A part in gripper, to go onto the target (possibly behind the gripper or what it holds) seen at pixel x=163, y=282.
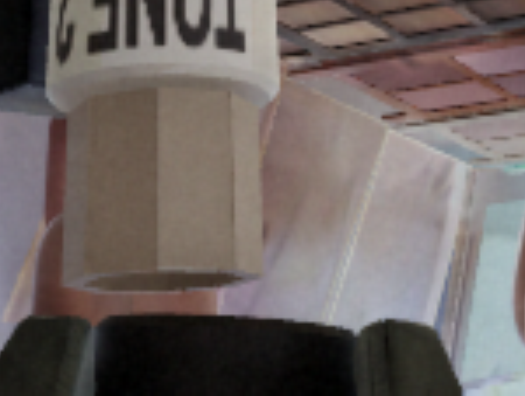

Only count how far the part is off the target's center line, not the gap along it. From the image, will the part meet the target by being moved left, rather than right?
Yes
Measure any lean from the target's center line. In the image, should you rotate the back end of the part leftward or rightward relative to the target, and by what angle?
Rightward, 4.6°
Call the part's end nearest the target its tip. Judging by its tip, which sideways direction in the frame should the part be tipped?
Left
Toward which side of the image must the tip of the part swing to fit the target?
Left
